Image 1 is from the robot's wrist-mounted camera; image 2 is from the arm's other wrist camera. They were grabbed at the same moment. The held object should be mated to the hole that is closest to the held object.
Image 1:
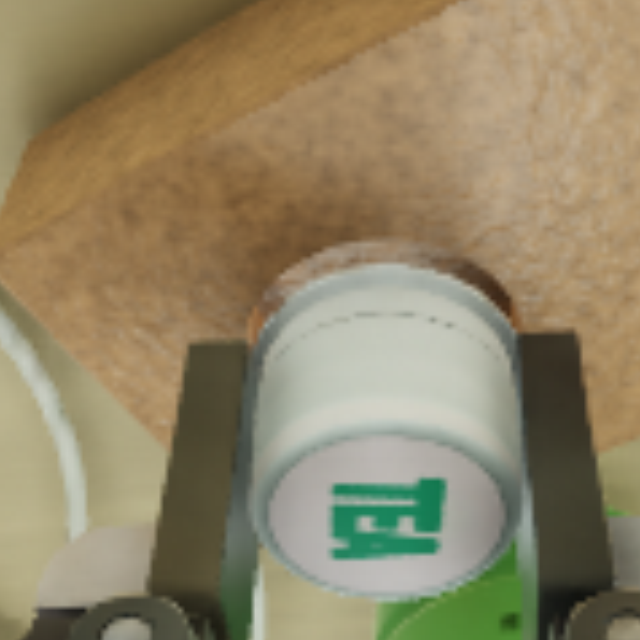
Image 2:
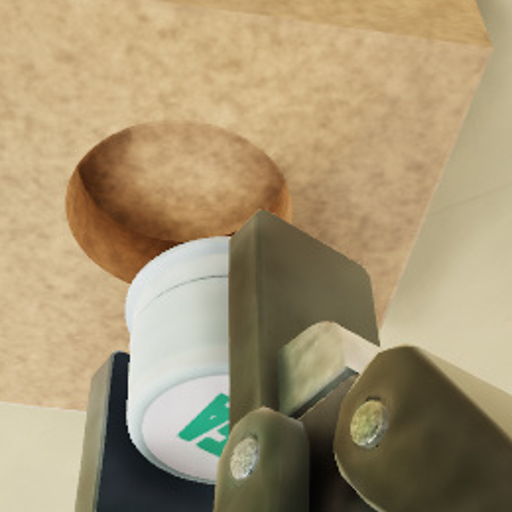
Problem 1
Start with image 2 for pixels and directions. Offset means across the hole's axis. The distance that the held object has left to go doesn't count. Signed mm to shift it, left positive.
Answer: 9 mm
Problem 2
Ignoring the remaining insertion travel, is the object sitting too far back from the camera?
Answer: Yes.
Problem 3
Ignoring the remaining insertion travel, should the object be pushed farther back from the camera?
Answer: No.
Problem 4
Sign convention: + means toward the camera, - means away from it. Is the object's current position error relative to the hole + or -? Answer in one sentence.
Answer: The error is -.
